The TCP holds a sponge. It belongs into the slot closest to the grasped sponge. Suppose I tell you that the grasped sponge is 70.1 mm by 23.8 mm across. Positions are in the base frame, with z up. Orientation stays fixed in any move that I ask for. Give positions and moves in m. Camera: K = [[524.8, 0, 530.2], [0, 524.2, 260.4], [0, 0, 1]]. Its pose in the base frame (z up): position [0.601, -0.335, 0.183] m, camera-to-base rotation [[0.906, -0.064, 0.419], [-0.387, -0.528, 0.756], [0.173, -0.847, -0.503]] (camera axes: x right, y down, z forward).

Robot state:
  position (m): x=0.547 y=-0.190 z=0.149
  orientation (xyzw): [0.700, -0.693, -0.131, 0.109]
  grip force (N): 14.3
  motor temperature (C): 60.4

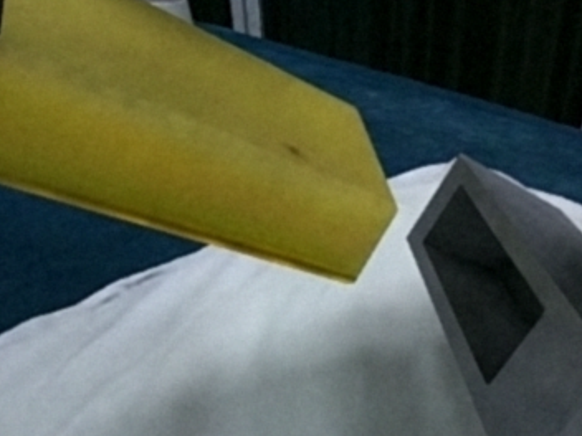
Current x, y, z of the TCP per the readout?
x=0.547 y=-0.190 z=0.149
